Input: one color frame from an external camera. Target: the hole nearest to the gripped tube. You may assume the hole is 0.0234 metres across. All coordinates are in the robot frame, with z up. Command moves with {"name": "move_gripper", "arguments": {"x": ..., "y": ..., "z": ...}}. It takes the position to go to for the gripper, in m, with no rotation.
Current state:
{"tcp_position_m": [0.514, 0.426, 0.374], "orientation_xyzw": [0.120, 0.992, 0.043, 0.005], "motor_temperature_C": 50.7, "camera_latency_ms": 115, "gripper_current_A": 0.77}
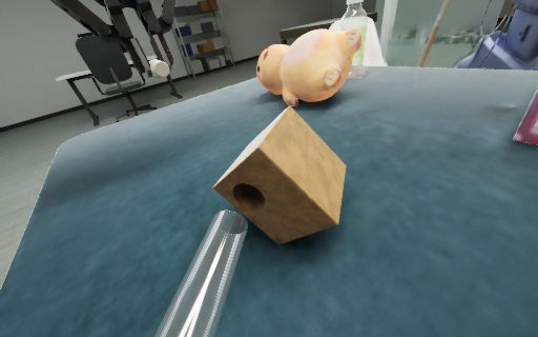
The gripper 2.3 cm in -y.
{"name": "move_gripper", "arguments": {"x": 0.514, "y": 0.403, "z": 0.374}}
